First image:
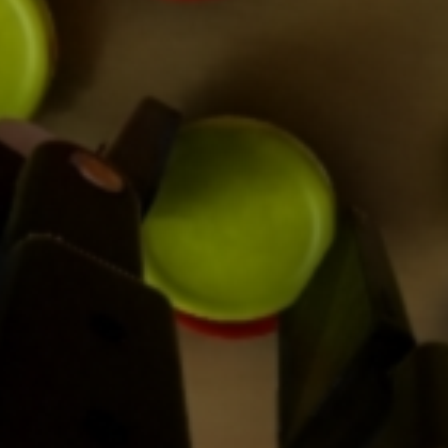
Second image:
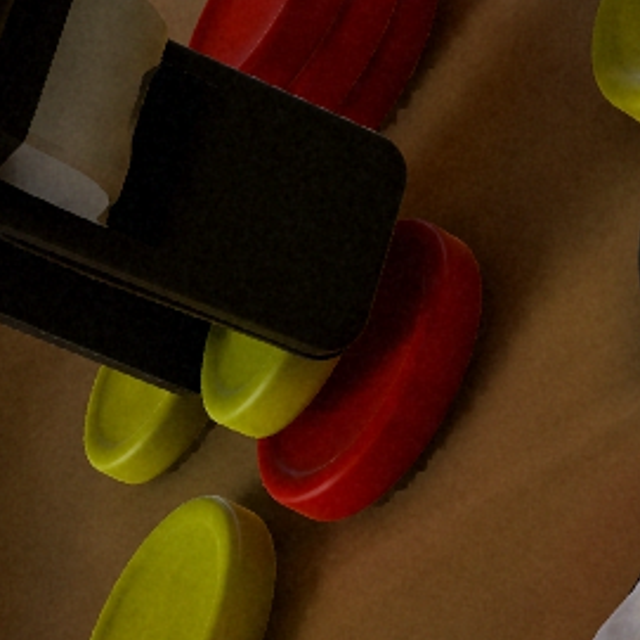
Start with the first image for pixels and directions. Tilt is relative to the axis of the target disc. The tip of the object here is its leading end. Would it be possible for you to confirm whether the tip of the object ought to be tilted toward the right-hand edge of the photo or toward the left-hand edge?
It ought to be tilted toward the left-hand edge.
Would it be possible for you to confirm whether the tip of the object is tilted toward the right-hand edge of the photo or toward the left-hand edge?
It is tilted toward the right-hand edge.
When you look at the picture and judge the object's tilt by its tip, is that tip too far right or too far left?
The tip is too far right.
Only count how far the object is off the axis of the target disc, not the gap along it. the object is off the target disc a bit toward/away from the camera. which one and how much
toward, 8.4 mm
